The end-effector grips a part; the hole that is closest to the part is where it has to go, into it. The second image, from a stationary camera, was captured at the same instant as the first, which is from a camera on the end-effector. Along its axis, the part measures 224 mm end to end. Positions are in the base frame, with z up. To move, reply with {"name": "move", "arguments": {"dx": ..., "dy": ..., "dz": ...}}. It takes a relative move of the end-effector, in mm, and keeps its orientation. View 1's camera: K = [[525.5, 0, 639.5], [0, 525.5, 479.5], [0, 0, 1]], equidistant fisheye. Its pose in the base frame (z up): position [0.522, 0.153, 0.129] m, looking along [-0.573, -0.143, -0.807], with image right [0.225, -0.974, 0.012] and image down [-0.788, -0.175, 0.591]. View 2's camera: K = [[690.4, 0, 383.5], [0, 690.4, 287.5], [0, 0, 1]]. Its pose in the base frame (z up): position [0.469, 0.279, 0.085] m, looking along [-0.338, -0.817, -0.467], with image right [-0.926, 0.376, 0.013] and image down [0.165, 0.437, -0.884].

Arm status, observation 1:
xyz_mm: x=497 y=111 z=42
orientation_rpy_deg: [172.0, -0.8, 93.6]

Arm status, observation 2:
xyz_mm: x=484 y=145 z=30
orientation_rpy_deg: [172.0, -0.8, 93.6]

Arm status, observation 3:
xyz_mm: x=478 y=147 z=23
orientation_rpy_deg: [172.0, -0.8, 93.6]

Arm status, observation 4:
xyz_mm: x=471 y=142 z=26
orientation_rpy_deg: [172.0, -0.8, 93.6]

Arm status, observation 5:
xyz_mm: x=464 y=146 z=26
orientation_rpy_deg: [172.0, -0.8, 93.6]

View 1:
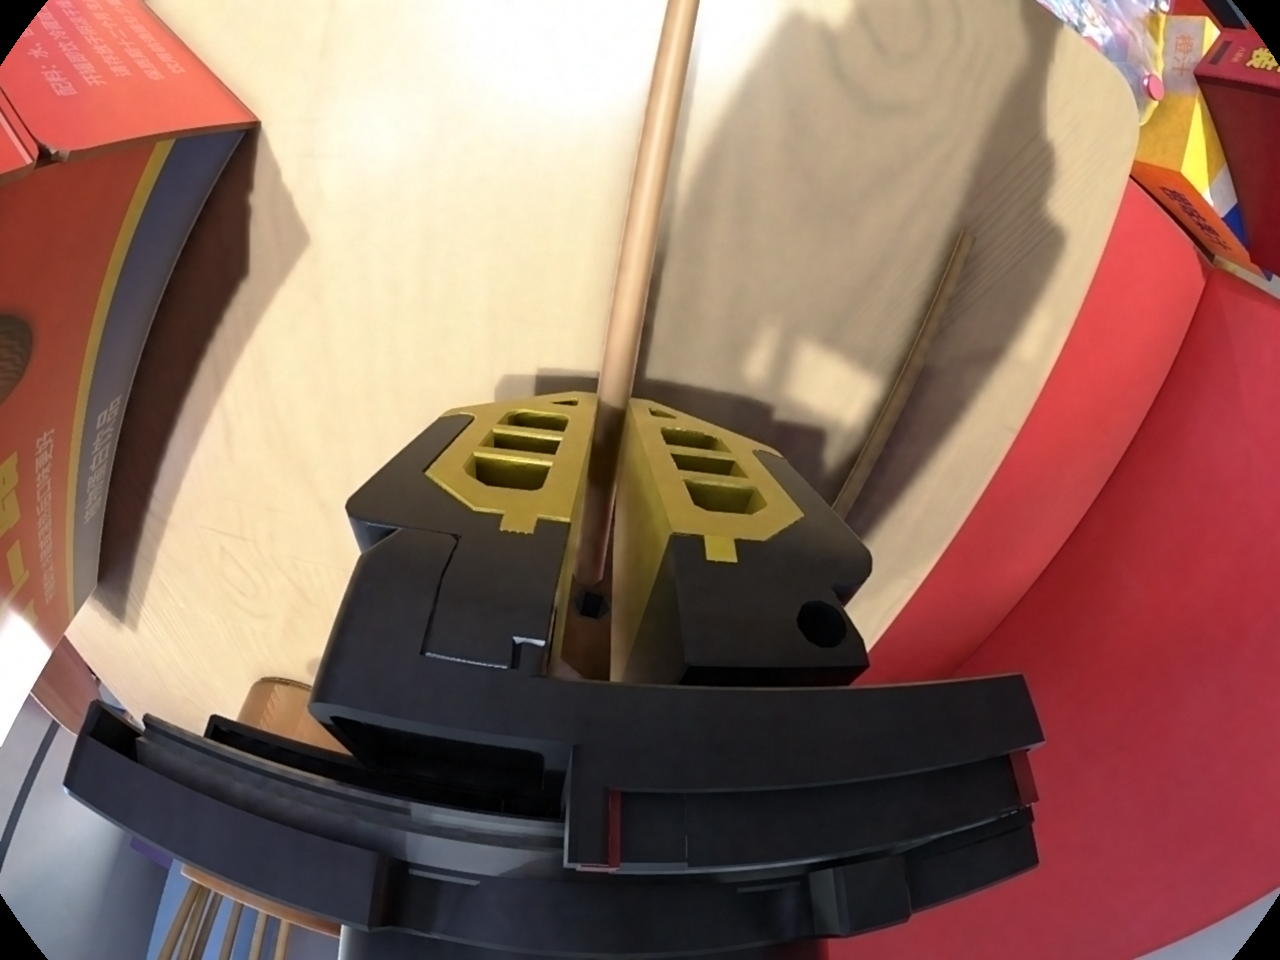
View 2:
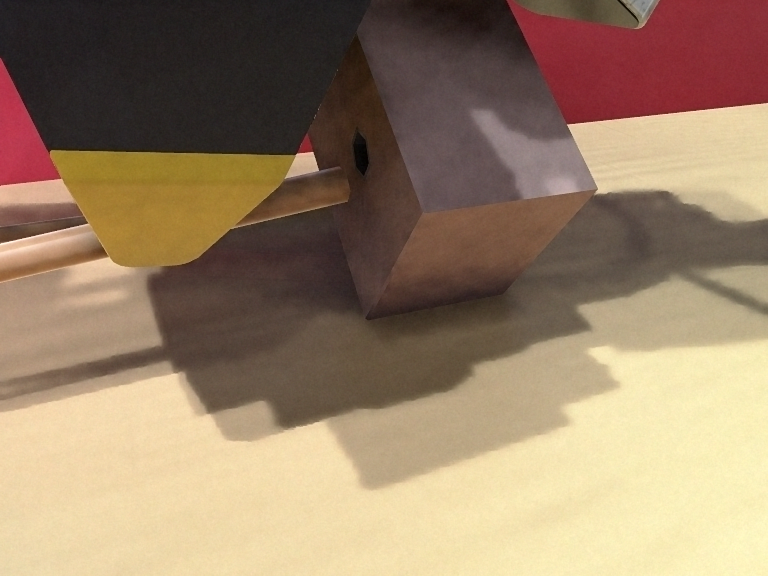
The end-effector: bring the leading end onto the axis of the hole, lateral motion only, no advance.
{"name": "move", "arguments": {"dx": 0, "dy": -2, "dz": 6}}
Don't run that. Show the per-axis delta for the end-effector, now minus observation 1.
x=-33 y=35 z=-16
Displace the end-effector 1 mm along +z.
{"name": "move", "arguments": {"dx": 0, "dy": 0, "dz": 1}}
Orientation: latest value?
[172.0, -0.8, 93.6]
